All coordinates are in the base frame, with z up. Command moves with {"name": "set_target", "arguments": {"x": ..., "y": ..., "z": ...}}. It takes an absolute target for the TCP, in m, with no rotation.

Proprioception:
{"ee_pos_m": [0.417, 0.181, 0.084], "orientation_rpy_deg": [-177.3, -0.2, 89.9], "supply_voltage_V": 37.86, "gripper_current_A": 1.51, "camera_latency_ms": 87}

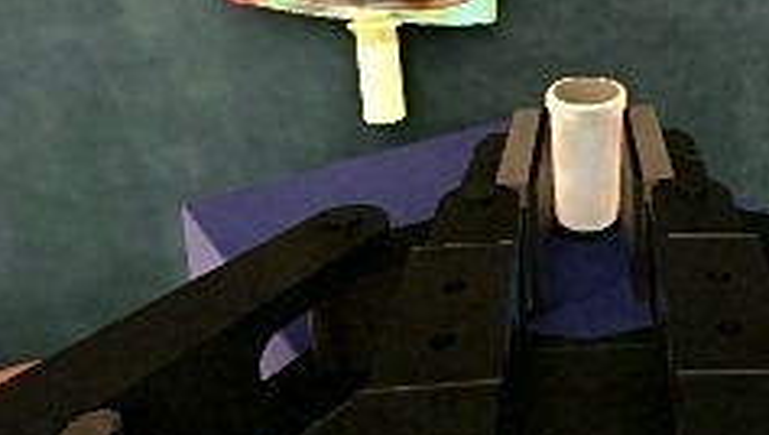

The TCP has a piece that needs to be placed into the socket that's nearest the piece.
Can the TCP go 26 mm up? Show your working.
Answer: Now at [0.417, 0.181, 0.084]
Move by [0.000, 0.000, 0.026]
x: 0.417 + 0.000 = 0.417
y: 0.181 + 0.000 = 0.181
z: 0.084 + 0.026 = 0.110
Answer: {"name": "set_target", "arguments": {"x": 0.417, "y": 0.181, "z": 0.110}}
